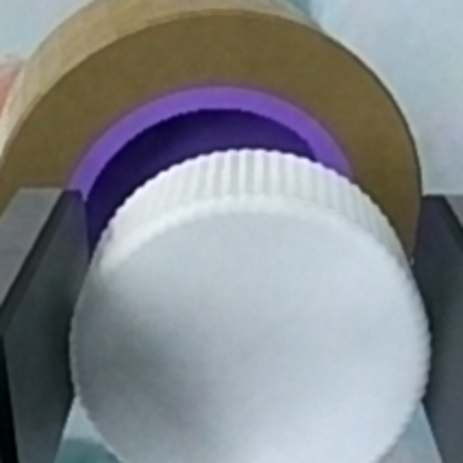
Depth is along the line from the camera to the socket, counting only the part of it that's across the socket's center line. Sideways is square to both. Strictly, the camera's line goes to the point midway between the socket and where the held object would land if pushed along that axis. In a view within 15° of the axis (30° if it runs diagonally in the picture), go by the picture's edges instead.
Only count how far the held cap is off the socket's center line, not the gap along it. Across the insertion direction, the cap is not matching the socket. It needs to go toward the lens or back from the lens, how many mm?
Back from the lens, 3.5 mm.
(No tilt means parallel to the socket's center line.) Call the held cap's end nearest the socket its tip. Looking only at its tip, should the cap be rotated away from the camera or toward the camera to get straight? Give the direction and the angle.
Toward the camera, 7°
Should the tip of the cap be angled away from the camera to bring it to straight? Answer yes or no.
no
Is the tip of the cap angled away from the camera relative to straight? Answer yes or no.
yes
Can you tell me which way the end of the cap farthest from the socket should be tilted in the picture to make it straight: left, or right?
Right
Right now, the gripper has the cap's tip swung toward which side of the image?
Right
